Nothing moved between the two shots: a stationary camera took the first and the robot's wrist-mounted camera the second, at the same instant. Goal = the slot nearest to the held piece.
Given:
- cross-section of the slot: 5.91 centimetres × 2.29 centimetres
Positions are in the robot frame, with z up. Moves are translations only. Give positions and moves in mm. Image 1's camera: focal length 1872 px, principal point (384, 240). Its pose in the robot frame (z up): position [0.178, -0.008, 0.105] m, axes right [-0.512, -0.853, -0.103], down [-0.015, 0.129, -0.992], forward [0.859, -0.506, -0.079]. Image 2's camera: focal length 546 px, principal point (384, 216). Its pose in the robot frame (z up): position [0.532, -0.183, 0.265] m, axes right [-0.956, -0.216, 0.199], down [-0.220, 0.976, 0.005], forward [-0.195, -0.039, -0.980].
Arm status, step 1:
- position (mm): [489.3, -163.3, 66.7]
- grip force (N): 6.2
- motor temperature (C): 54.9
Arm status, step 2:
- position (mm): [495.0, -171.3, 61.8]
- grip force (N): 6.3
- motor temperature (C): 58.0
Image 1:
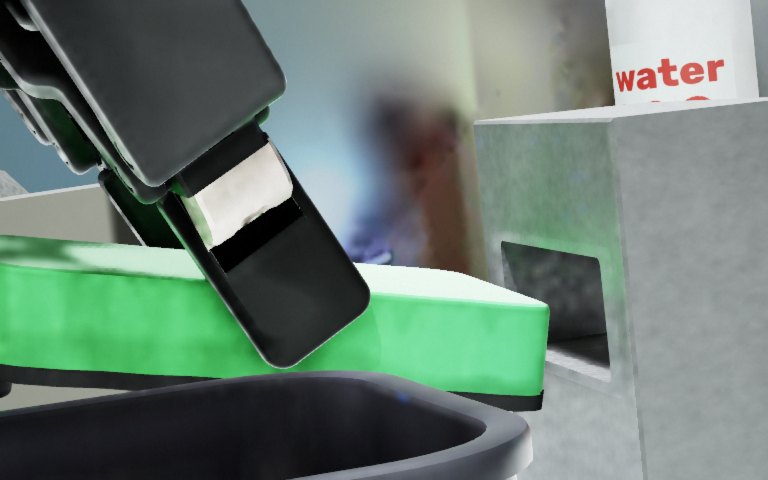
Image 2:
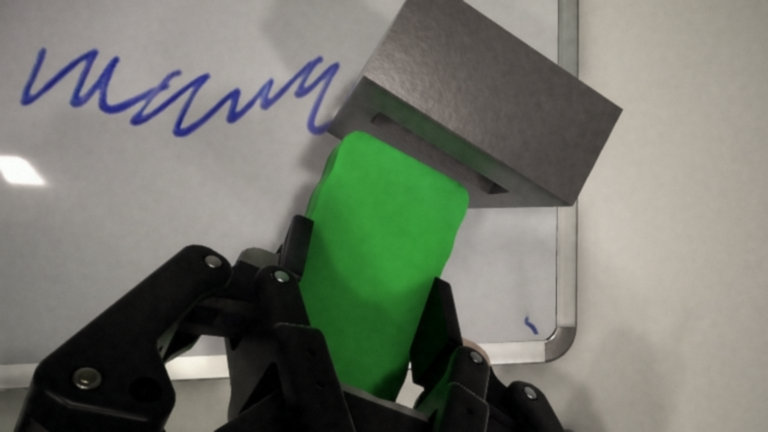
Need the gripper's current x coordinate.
495.0 mm

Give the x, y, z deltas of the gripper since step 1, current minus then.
[5.7, -8.0, -4.9]

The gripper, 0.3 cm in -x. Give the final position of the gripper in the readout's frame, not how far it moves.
[492.0, -171.3, 61.8]
